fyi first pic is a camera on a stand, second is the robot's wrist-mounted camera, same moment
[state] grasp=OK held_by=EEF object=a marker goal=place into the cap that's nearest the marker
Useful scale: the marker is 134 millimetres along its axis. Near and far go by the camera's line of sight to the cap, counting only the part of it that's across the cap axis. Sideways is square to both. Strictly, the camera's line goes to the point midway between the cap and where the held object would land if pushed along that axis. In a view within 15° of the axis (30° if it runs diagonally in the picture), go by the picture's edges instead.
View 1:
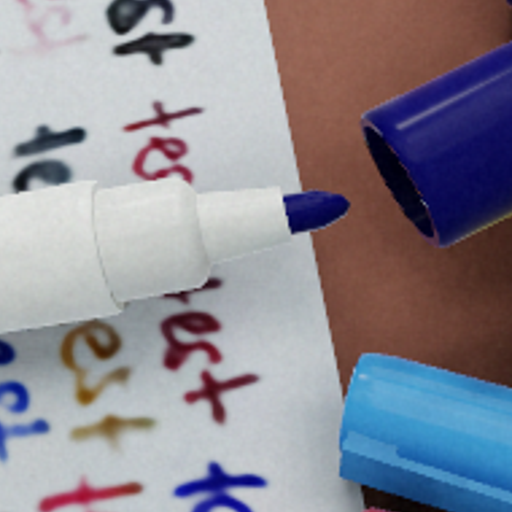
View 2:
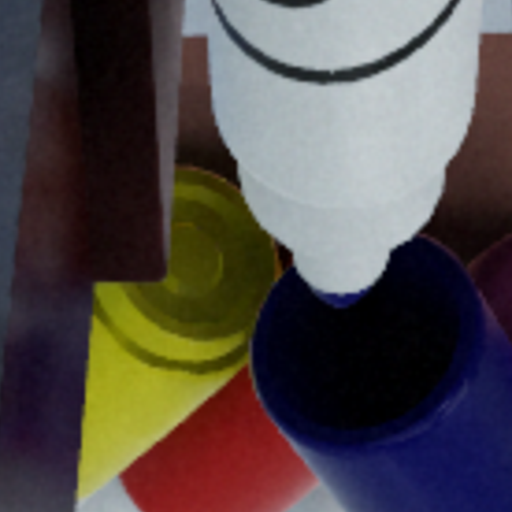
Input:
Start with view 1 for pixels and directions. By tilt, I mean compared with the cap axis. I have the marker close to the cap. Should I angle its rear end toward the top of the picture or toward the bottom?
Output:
Bottom

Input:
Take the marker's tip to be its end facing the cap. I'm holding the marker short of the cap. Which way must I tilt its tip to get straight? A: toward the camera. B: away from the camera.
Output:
B
